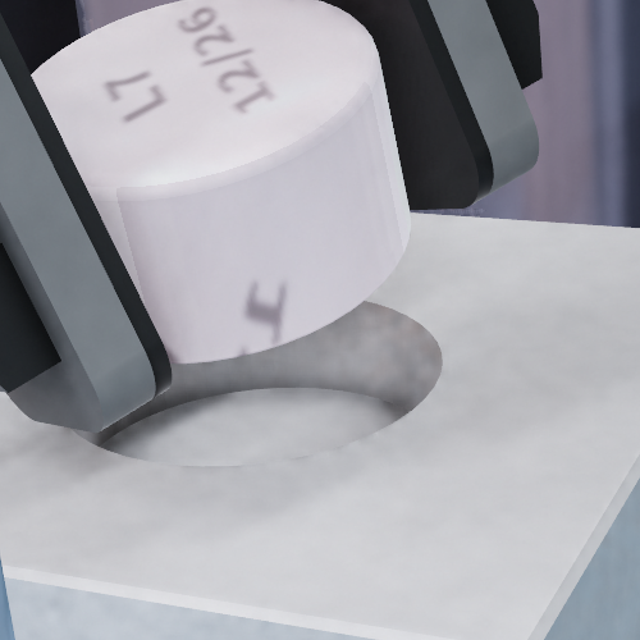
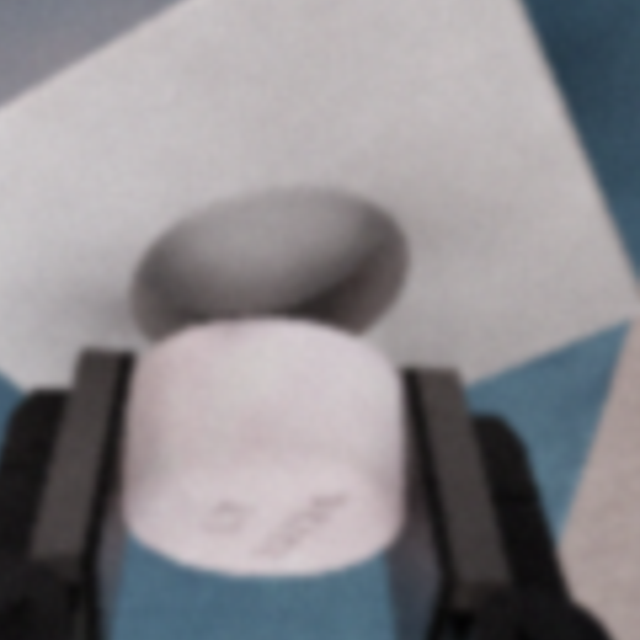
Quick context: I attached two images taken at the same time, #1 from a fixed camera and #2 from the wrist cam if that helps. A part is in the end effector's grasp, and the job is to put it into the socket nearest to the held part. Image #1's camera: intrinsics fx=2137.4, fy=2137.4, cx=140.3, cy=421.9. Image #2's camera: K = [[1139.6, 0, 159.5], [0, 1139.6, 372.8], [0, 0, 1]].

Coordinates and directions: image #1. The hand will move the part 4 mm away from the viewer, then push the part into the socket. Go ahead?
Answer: Not yet. Tilt the part's rear end 6° to the right and 10° away from the viewer, pivoting on its leading end. Then make that move, and push it straight in.

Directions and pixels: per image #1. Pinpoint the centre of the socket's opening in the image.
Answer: [247, 373]

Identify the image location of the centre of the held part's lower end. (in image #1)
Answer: [226, 253]

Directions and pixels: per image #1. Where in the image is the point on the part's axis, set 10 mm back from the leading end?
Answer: [202, 154]

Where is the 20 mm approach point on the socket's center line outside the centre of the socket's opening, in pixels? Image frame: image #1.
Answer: [224, 166]

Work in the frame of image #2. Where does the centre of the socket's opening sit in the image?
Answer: [269, 288]

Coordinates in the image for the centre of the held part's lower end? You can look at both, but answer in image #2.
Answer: [264, 392]

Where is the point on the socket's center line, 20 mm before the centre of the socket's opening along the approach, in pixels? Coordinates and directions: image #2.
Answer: [298, 419]

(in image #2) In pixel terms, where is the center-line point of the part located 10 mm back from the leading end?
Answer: [262, 467]

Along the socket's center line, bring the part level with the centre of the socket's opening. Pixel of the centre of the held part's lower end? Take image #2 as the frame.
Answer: [246, 306]

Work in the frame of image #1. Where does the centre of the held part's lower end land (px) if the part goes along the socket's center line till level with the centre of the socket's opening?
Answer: [243, 393]
